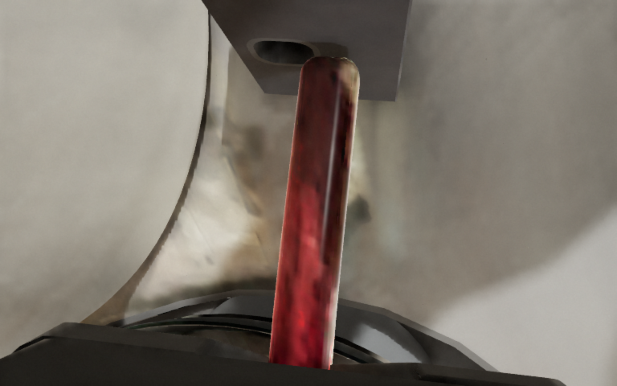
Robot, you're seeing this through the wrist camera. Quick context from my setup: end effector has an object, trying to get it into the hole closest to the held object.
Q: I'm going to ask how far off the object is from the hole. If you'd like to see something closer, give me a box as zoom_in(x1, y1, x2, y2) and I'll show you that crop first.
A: zoom_in(200, 10, 470, 280)
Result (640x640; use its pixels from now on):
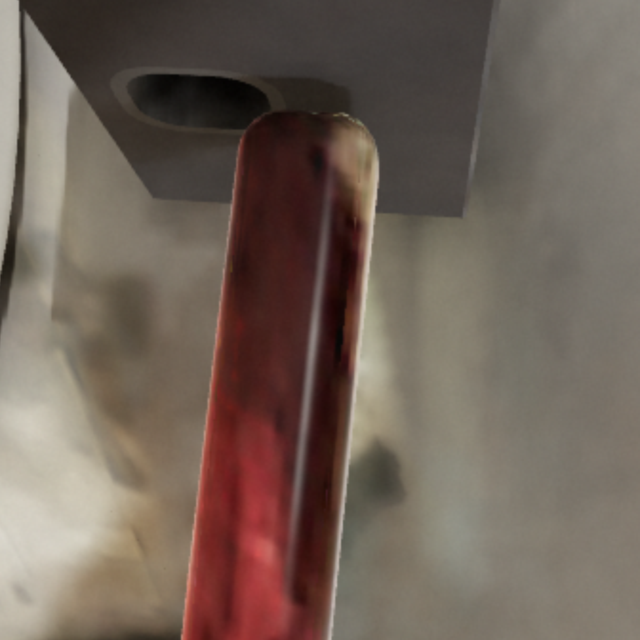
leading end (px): [313, 119]
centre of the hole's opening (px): [200, 103]
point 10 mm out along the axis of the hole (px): [190, 186]
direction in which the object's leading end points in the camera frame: [0.10, -0.99, 0.09]

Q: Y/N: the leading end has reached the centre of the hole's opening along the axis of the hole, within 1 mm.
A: no
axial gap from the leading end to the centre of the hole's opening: 3 mm
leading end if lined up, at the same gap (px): [197, 126]
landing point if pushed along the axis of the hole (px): [315, 95]
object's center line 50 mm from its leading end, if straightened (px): [263, 572]

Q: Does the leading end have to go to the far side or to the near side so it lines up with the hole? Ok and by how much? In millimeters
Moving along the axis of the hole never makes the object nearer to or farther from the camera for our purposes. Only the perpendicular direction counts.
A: far side, 6 mm

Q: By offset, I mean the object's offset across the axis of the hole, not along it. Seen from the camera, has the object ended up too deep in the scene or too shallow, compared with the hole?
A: Too shallow

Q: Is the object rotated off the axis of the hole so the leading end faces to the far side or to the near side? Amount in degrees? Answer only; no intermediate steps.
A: near side, 1°
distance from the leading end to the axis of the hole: 14 mm
